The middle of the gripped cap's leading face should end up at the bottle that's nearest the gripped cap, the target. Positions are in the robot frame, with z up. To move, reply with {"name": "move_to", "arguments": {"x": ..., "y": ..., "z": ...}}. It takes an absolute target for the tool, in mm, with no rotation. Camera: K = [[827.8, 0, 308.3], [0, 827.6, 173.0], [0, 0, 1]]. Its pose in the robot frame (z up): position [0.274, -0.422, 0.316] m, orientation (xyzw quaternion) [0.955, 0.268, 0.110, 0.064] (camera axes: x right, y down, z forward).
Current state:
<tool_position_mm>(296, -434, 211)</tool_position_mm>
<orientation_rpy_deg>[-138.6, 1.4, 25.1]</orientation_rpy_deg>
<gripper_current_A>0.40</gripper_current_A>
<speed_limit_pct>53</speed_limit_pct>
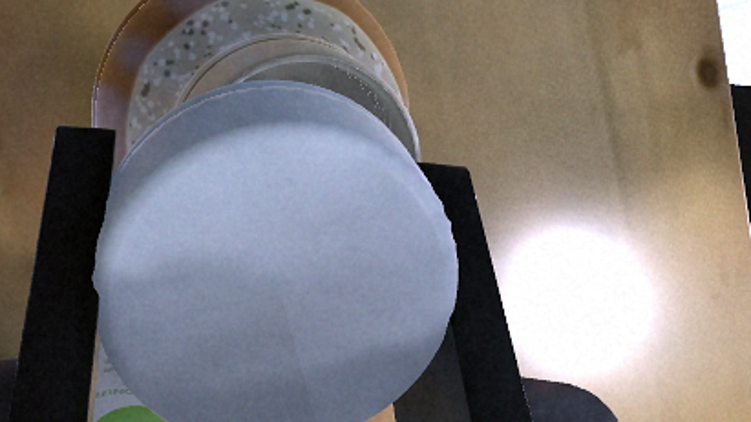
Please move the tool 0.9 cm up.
{"name": "move_to", "arguments": {"x": 296, "y": -434, "z": 220}}
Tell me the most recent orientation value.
[-138.6, 1.4, 25.1]
